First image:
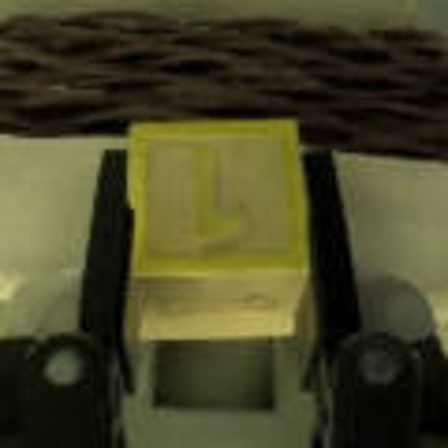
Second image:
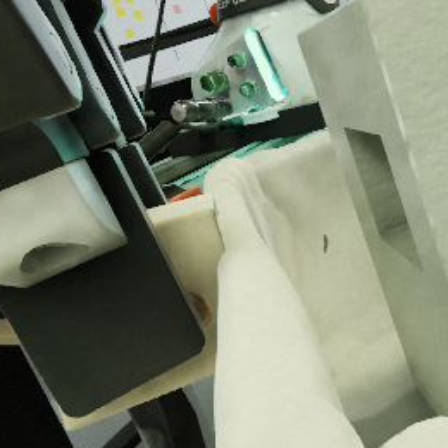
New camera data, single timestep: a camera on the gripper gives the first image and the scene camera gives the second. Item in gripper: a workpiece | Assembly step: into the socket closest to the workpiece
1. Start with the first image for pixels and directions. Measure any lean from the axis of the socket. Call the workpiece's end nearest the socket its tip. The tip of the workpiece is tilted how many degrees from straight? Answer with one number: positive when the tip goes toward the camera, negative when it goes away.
-5°
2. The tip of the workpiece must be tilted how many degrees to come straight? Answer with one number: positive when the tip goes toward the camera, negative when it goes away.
+5°
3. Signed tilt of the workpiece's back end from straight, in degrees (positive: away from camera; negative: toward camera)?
-5°
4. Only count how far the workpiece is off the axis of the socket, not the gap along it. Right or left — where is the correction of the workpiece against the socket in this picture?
Right
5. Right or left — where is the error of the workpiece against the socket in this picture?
Left
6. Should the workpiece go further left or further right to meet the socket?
right
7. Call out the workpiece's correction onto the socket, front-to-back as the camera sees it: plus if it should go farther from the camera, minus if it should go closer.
-1.8 mm
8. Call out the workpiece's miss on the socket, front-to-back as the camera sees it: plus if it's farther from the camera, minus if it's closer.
+1.8 mm
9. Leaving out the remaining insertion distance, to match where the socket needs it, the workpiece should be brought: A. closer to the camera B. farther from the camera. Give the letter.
A
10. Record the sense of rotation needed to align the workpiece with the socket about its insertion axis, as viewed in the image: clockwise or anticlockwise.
clockwise
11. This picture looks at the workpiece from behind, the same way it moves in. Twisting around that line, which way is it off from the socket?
Counterclockwise.
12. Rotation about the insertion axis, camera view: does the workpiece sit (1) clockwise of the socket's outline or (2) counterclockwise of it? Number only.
2
